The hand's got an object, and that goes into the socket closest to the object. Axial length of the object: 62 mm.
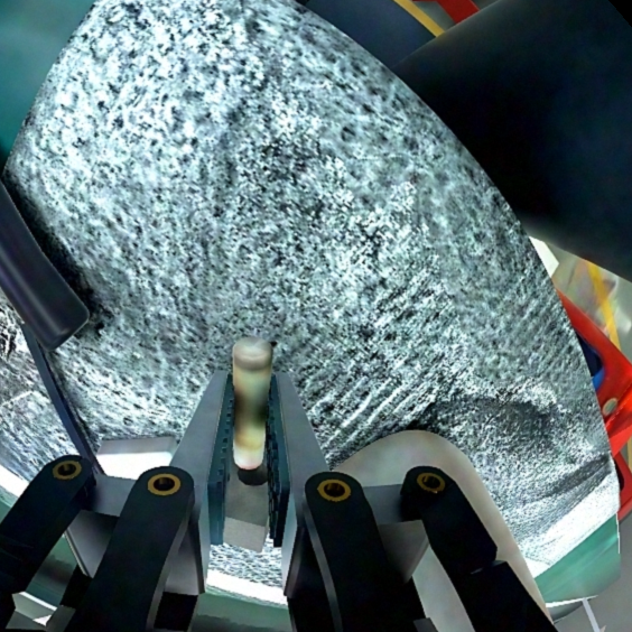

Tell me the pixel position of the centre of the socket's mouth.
(253, 473)
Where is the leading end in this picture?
(248, 458)
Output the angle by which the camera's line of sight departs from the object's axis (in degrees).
34 degrees
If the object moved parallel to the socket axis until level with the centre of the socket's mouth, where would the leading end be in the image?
(248, 461)
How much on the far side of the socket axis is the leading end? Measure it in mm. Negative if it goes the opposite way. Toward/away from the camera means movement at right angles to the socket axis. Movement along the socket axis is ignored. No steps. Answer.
+6.7
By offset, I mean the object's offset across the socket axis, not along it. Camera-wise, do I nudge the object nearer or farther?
nearer
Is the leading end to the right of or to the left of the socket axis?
Left
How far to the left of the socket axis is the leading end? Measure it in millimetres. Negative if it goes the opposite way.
+2.7
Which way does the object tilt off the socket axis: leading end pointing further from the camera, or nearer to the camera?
Further
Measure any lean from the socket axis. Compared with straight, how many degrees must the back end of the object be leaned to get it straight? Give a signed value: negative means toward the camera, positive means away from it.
+8°
